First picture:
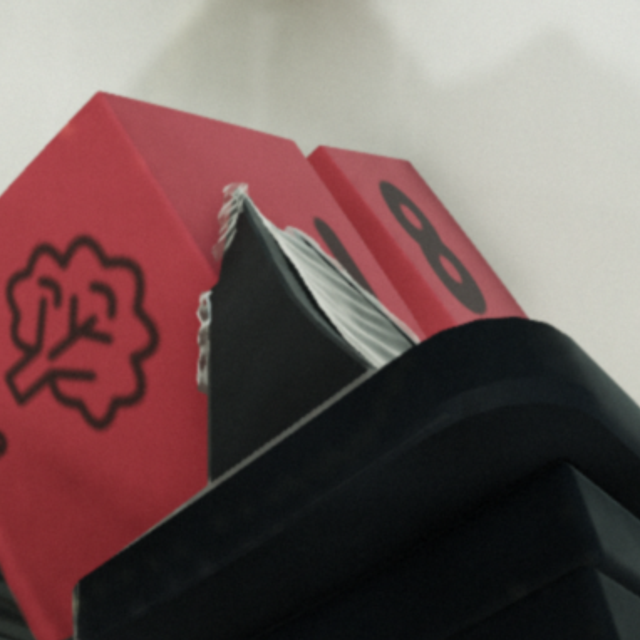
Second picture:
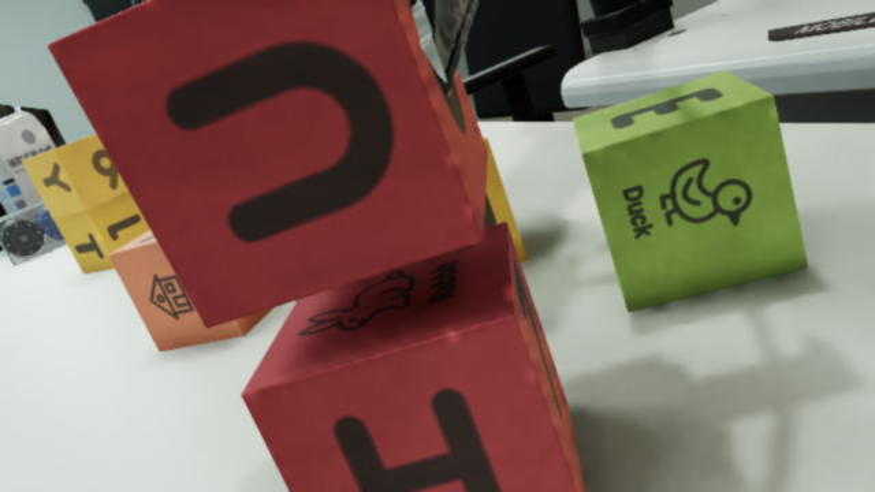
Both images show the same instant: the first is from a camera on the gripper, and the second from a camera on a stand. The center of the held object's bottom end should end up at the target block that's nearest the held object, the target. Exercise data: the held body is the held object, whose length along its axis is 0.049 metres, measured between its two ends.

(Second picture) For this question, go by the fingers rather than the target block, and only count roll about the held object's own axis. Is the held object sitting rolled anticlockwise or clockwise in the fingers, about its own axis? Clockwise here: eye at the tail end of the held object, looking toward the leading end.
clockwise

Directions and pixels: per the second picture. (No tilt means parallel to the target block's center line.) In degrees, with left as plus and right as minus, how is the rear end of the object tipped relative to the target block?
+2°

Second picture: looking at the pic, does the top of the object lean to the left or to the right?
left

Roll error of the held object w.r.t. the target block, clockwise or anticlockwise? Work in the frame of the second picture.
clockwise

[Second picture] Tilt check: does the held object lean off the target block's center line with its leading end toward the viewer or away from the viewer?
away

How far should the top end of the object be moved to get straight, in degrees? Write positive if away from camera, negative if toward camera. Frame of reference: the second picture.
+3°

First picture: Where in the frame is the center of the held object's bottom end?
(263,354)

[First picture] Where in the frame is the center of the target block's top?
(302,342)

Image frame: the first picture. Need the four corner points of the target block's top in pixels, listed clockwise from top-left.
(138,314), (319,141), (497,376), (284,528)

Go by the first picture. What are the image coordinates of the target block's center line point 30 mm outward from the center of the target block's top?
(216,369)

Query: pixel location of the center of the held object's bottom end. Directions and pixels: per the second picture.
(365,230)

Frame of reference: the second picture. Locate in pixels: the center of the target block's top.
(390,295)

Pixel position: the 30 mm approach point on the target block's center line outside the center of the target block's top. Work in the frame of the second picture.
(333,154)

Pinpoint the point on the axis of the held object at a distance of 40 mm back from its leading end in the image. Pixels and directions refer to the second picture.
(274,26)

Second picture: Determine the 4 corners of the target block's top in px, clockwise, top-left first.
(305,283), (506,219), (517,313), (237,395)

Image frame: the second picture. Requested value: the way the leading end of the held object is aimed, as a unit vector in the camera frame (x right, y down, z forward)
[0.35, 0.87, 0.34]

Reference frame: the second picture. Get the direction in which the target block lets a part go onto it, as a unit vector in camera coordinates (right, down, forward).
[0.33, 0.89, 0.30]

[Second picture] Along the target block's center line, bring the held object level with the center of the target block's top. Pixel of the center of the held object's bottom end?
(391,295)

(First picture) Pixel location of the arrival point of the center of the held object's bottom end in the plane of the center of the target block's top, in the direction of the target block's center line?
(300,342)
